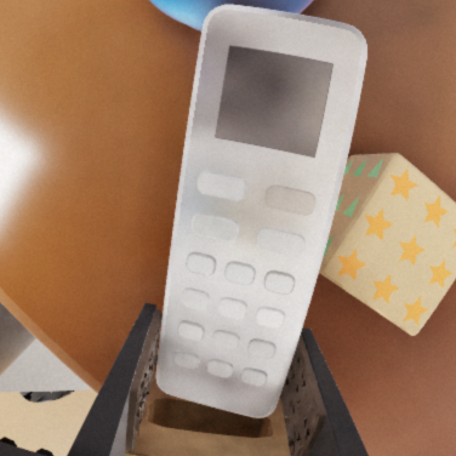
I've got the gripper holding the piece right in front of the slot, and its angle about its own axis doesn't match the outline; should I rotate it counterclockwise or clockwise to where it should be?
Rotate it 11° counterclockwise.
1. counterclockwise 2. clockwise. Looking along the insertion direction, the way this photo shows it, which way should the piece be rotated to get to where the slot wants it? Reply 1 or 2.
1
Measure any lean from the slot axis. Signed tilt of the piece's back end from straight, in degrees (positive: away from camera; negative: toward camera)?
-12°
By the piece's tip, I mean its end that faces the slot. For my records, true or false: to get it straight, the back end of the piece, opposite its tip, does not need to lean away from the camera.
False
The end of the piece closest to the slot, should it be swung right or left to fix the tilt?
It should be swung right.
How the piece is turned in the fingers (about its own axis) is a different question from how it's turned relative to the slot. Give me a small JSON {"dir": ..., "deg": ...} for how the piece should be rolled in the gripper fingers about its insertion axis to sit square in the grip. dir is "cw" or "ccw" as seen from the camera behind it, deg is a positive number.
{"dir": "ccw", "deg": 11}
